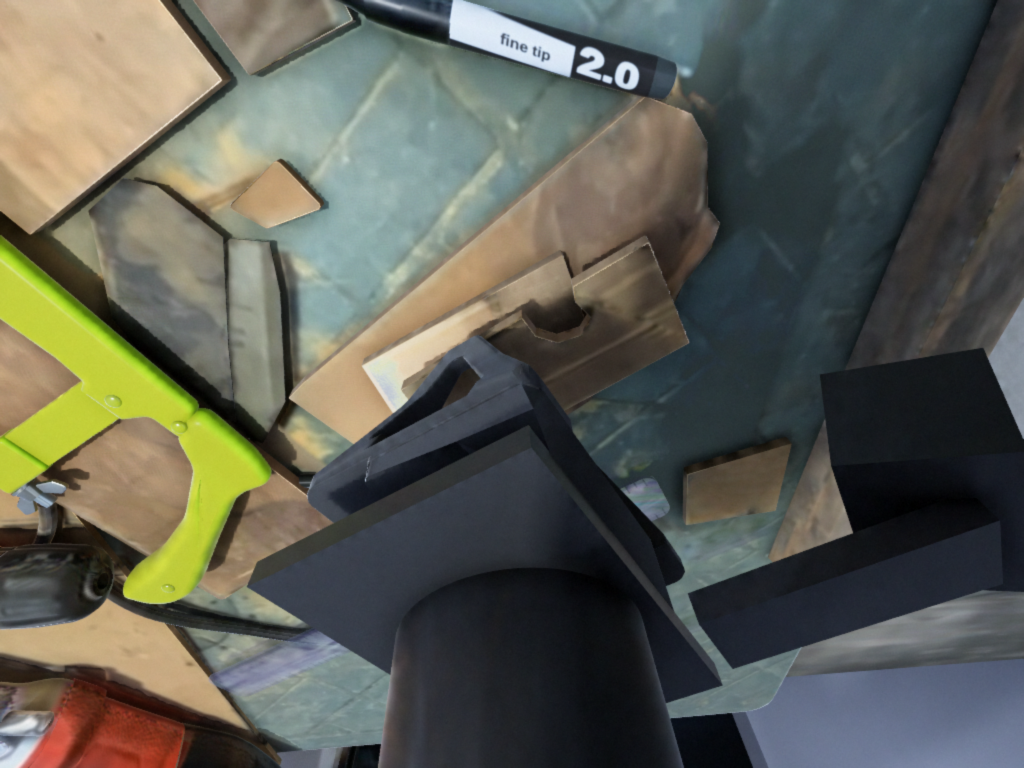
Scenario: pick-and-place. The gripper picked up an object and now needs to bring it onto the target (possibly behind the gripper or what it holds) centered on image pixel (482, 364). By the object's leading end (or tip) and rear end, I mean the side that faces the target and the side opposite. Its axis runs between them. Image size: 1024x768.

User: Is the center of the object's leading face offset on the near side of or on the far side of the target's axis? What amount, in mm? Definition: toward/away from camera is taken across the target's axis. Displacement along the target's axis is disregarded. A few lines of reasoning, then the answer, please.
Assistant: Leading end at x=541, y=359, target at x=482, y=364
Gap along the axis ≈ 17.2 mm
Pushed straight on, it lands at x=536, y=338
Its miss has a component of 19.4 px to the near side
Scale that way ≈ 2.03 px/mm
Offset = 19.4 / 2.03 = 9.6 mm
Final answer: 9.6 mm to the near side
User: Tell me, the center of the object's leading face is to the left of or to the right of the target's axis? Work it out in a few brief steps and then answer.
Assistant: Leading end at x=541, y=359, target at x=482, y=364
Gap along the axis ≈ 17.2 mm
Pushed straight on, it lands at x=536, y=338
Its miss has a component of 56.6 px right
Scale that way ≈ 2.34 px/mm
Offset = 56.6 / 2.34 = 24.2 mm
Final answer: Right
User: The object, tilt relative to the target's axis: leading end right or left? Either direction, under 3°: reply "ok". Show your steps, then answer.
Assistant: Leading end at x=541, y=359
10 mm back along its center line: x=545, y=372
If it were straight, that would be at x=544, y=372
The difference has a component of 0.7 px right
At about 2.65 px/mm, that's 0.7 / 2.65 = 0.3 mm
Its rear end leans asin(0.3 / 10) = 2° that way, so its leading end points left
Final answer: ok
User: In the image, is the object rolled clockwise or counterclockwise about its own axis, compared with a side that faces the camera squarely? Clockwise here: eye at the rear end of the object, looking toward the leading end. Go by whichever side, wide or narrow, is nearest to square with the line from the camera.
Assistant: Counterclockwise
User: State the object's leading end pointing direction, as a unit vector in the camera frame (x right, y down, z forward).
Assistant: [-0.09, -0.55, 0.83]
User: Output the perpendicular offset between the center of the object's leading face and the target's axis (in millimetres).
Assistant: 26.1
